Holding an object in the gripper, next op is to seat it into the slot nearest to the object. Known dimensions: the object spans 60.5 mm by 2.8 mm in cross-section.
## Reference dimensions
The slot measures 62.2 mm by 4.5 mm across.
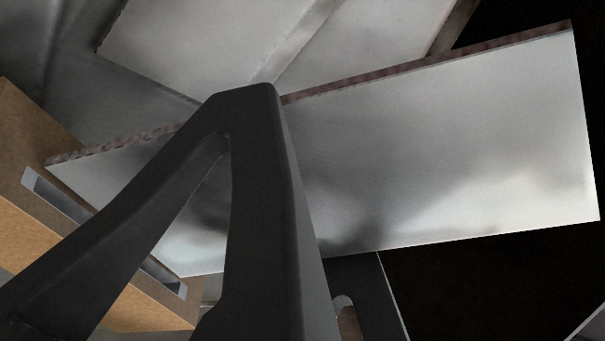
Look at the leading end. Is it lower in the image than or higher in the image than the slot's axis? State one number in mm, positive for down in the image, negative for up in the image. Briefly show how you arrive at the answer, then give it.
Leading end at (122, 225), slot at (116, 242)
Gap along the axis ≈ 2.2 mm
Pushed straight in, it lands at (115, 225)
Its miss has a component of 16.7 px up in the image
Scale that way ≈ 3.66 px/mm
Offset = 16.7 / 3.66 = 4.6 mm
Answer: -4.6
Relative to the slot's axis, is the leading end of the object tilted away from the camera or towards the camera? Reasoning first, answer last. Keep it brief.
Leading end at (122, 225)
50 mm back along its center line: (288, 193)
If it were straight, that would be at (286, 200)
The difference has a component of 2.6 px away from the camera
At about 1.78 px/mm, that's 2.6 / 1.78 = 1.5 mm
Its tail end leans asin(1.5 / 50) = 2° that way, so its leading end points towards the camera
Answer: towards
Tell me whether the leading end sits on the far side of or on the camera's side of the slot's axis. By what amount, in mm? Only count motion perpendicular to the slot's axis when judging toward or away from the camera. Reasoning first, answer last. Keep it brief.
Leading end at (122, 225), slot at (116, 242)
Gap along the axis ≈ 2.2 mm
Pushed straight in, it lands at (115, 225)
Its miss has a component of 1.2 px away from the camera
Scale that way ≈ 2.42 px/mm
Offset = 1.2 / 2.42 = 0.5 mm
Answer: 0.5 mm to the far side
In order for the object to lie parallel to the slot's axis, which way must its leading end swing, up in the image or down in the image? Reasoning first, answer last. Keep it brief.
Leading end at (122, 225)
50 mm back along its center line: (288, 193)
If it were straight, that would be at (286, 200)
The difference has a component of 7.0 px up in the image
At about 4.22 px/mm, that's 7.0 / 4.22 = 1.7 mm
Its tail end leans asin(1.7 / 50) = 2° that way, so its leading end points down in the image
Answer: up
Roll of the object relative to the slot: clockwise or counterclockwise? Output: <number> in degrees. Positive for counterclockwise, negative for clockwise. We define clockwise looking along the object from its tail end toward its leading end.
-1
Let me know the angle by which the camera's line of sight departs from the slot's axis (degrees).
50
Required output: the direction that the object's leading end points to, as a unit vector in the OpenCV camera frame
[-0.88, 0.17, 0.44]
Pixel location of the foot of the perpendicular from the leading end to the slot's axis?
(123, 241)
